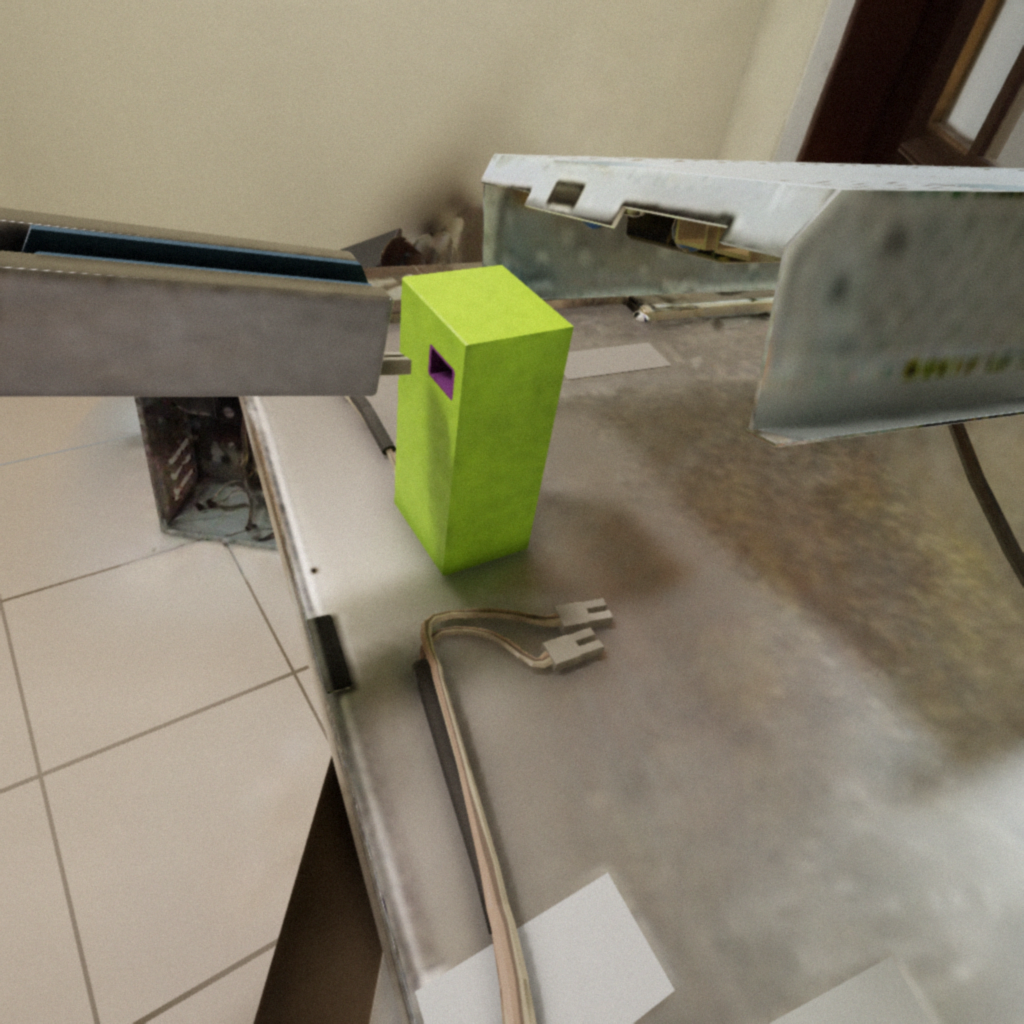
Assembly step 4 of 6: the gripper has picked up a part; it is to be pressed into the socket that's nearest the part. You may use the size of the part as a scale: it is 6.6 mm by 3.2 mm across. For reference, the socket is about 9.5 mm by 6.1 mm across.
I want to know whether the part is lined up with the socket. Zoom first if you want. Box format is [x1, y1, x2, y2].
[350, 300, 490, 440]
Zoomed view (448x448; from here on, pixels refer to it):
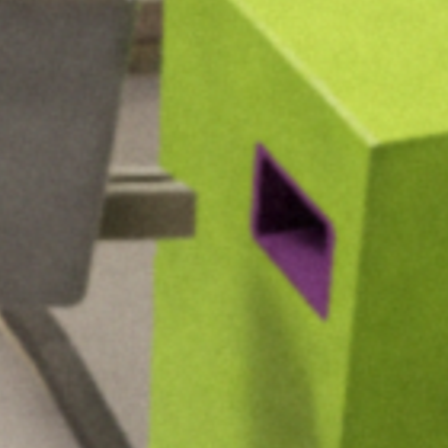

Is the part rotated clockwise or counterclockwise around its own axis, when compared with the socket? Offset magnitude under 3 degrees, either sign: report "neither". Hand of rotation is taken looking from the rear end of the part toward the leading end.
counterclockwise

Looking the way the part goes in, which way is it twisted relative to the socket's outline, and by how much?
Counterclockwise, 16°

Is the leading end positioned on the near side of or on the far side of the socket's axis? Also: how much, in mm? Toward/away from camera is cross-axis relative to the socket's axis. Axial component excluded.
far side, 1.7 mm

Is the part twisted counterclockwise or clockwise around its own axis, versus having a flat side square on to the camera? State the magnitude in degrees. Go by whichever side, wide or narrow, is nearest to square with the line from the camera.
clockwise, 15 degrees

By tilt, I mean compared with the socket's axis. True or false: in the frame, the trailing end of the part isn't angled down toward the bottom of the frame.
True
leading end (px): [178, 202]
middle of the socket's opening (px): [291, 231]
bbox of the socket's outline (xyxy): [256, 153, 328, 309]
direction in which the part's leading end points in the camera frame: [0.87, -0.12, 0.47]
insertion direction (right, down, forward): [0.85, -0.26, 0.45]
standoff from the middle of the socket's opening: 6.6 mm
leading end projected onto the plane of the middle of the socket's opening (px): [271, 185]
